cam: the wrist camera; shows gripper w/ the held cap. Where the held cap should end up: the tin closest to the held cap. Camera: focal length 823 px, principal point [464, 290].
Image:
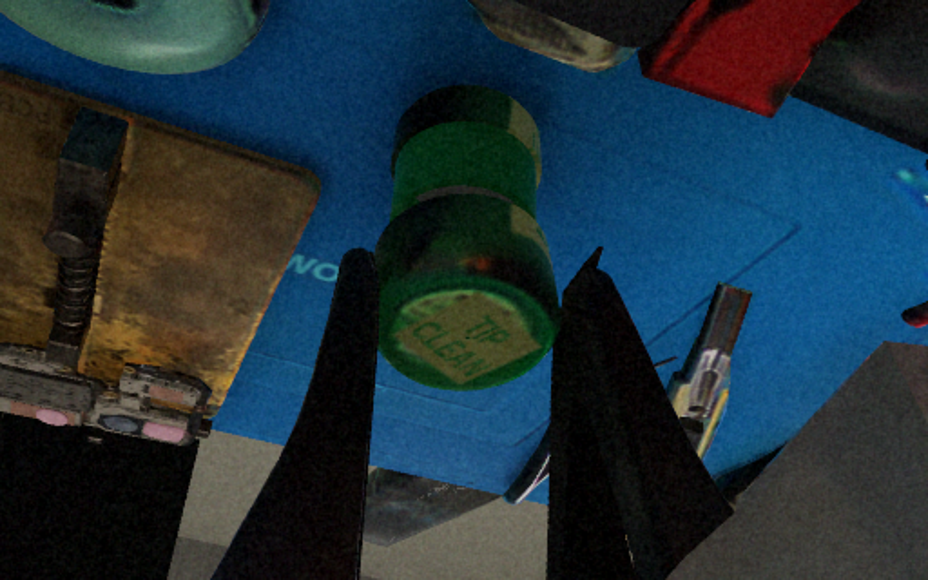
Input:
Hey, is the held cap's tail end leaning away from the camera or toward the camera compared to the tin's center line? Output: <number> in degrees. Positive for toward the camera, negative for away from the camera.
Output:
10
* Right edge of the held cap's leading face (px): [549, 262]
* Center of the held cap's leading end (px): [461, 262]
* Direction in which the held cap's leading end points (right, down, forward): [-0.05, -0.70, 0.71]
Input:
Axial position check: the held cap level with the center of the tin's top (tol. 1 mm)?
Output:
No
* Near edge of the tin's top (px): [465, 179]
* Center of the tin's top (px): [463, 230]
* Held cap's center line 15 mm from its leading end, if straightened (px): [458, 338]
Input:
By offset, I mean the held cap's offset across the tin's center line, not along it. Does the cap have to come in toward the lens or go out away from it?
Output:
out
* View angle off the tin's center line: 51 degrees
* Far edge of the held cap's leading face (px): [460, 322]
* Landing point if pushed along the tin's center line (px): [463, 222]
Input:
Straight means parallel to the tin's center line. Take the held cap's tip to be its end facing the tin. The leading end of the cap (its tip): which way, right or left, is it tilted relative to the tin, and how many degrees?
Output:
Left, 5°
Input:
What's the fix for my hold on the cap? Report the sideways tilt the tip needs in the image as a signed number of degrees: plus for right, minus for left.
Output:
5°
